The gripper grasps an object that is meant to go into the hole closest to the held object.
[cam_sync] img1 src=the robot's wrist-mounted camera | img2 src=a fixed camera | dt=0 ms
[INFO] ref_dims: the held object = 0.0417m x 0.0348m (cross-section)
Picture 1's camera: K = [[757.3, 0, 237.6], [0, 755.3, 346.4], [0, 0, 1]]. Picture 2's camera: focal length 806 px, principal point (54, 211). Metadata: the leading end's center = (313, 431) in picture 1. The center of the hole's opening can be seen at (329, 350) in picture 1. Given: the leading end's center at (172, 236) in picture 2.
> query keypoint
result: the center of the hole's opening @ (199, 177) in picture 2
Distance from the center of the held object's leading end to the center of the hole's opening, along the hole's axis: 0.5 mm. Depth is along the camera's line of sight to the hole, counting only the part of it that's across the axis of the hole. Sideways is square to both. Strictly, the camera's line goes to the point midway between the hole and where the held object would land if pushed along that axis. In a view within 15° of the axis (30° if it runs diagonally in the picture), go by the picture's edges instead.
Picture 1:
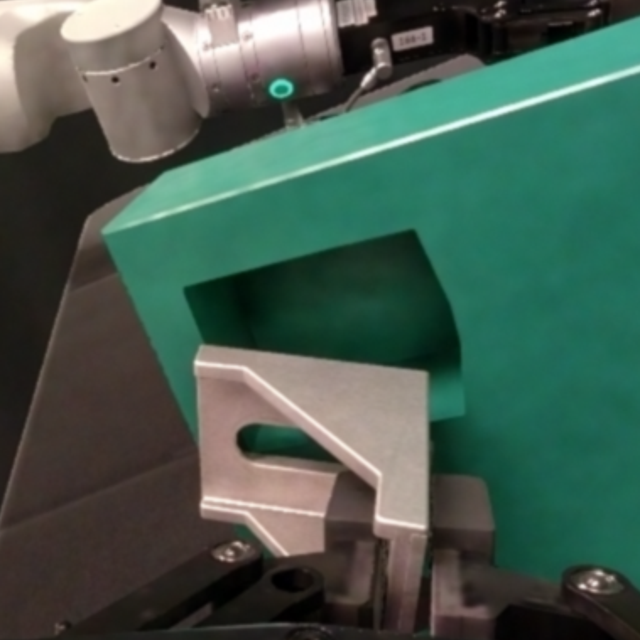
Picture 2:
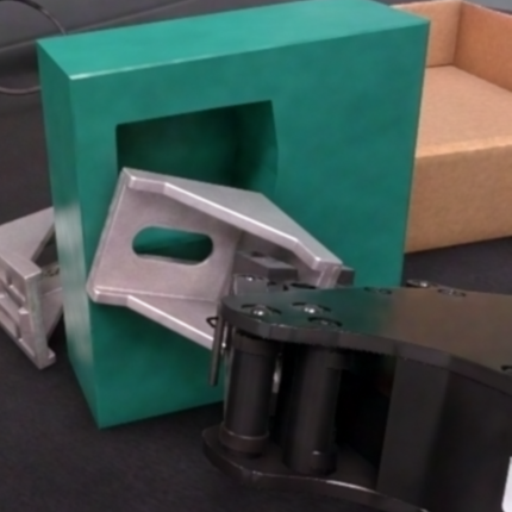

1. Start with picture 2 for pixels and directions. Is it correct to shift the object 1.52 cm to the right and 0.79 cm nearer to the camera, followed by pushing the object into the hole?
Not yet. Roll the object 19.9° anticlockwise, as seen from its tail end. Then make that move, and guide it straight in.

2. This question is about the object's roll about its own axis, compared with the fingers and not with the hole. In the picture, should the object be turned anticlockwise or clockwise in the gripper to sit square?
anticlockwise

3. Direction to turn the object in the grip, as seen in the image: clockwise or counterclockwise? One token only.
counterclockwise
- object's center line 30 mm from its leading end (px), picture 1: (286, 545)
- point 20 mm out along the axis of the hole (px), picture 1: (314, 413)
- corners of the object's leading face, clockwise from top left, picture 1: (217, 402), (415, 424), (410, 460), (218, 436)
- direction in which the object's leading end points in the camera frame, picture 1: [0.22, -0.48, 0.85]
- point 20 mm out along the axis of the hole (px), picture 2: (232, 210)
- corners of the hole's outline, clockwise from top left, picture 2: (114, 124), (280, 96), (275, 224), (122, 255)
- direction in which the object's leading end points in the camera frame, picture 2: [-0.22, -0.42, 0.88]
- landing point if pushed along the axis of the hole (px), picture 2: (172, 235)
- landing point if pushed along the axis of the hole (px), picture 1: (313, 429)
